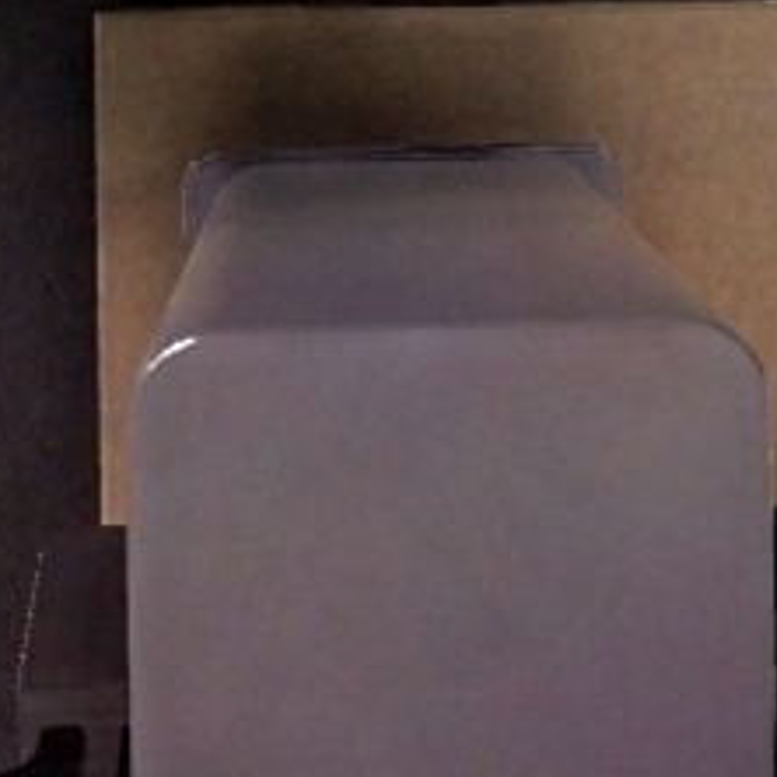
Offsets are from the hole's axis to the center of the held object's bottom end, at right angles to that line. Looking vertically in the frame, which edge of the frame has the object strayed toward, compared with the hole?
The top edge
